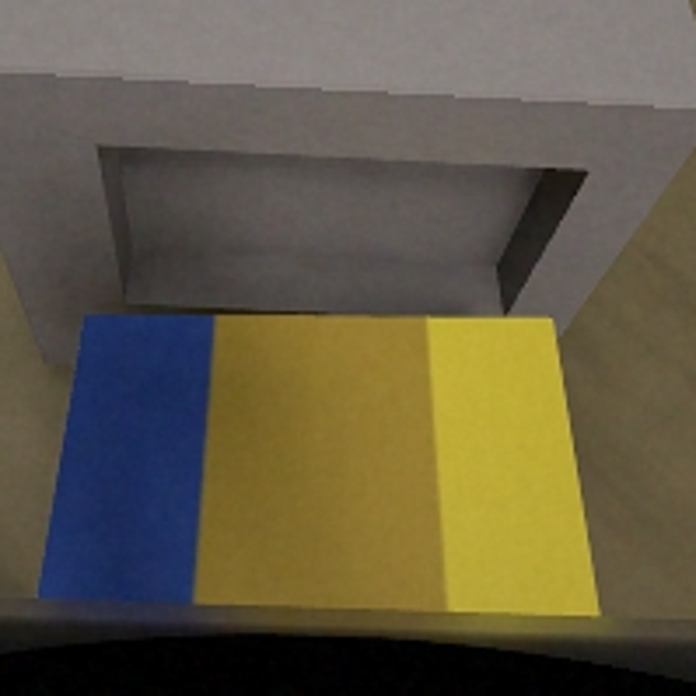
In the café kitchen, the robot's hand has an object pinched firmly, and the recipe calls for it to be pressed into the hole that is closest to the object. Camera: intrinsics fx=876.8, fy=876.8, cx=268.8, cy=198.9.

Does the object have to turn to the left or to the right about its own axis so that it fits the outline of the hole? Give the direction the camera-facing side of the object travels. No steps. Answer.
right
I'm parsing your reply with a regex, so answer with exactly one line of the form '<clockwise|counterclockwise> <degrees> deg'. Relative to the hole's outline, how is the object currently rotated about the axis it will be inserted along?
counterclockwise 6 deg
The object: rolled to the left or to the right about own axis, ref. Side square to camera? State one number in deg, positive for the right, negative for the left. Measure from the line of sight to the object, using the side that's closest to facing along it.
-1
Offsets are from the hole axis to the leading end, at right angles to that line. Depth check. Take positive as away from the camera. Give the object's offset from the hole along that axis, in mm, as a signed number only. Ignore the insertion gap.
+21.1
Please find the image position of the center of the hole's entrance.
[328, 245]
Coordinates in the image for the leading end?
[316, 376]
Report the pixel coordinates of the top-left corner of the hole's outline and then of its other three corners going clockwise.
[95, 144], [590, 170], [503, 321], [125, 303]
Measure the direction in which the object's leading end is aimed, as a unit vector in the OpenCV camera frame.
[0.04, -0.83, 0.56]
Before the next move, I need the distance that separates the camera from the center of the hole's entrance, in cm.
17.4 cm
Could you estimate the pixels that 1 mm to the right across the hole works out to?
5.1
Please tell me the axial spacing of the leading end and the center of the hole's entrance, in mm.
18.3 mm
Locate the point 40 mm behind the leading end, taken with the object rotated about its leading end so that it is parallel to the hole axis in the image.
[316, 584]
